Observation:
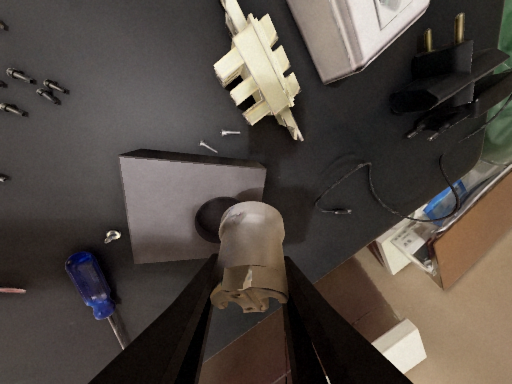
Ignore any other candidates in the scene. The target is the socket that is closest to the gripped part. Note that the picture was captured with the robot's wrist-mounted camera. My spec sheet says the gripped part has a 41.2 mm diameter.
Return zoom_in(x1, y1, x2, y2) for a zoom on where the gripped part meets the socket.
zoom_in(160, 160, 340, 340)
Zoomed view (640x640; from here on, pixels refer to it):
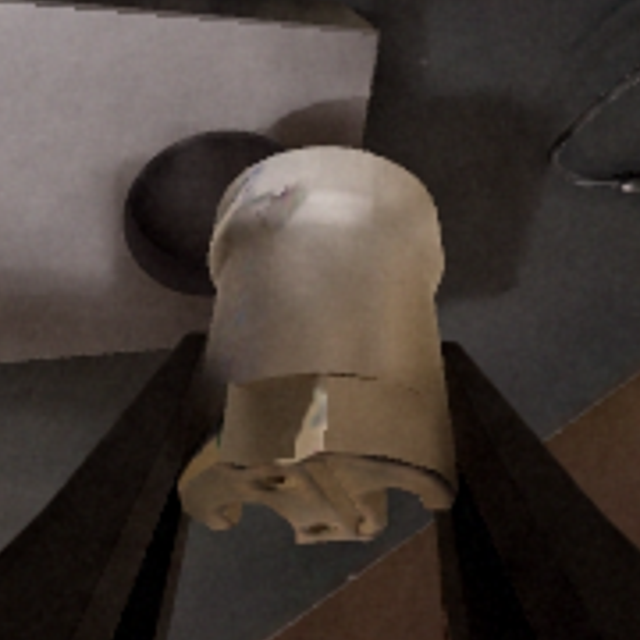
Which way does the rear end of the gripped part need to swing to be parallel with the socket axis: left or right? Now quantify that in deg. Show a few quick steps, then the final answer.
Leading end at (327, 225)
30 mm back along its center line: (323, 388)
If it were straight, that would be at (379, 344)
The difference has a component of 63.4 px left
At about 7.14 px/mm, that's 63.4 / 7.14 = 8.9 mm
Its rear end leans asin(8.9 / 30) = 17° that way, so its leading end points right
Answer: right, 17 degrees
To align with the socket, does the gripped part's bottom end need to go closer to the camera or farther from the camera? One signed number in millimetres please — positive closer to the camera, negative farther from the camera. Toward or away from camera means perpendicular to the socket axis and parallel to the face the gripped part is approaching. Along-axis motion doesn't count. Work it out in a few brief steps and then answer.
Leading end at (327, 225), socket at (223, 218)
Gap along the axis ≈ 20.4 mm
Pushed straight in, it lands at (305, 175)
Its miss has a component of 18.6 px closer to the camera
Scale that way ≈ 3.94 px/mm
Offset = 18.6 / 3.94 = 4.7 mm
Answer: -4.7
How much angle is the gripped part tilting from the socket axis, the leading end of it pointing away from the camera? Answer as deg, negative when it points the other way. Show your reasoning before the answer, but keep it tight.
If it were straight, the gripped part would be seen about 36° from end-on
It's seen about 50° from end-on
Its rear end leans 50 - 36 = 14° farther from the camera, so its leading end points closer to the camera
Answer: -14
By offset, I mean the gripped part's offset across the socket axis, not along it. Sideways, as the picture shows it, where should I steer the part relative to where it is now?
Further left
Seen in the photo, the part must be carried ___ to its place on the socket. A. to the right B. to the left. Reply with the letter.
B
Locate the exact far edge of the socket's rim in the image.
(247, 291)
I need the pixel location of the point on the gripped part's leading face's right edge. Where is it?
(438, 218)
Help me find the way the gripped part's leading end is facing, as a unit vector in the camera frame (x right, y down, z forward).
[0.00, -0.62, 0.78]
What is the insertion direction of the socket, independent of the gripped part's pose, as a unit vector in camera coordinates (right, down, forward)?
[-0.26, -0.36, 0.89]
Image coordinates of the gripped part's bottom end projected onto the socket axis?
(231, 277)
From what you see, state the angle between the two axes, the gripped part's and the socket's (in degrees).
22 degrees
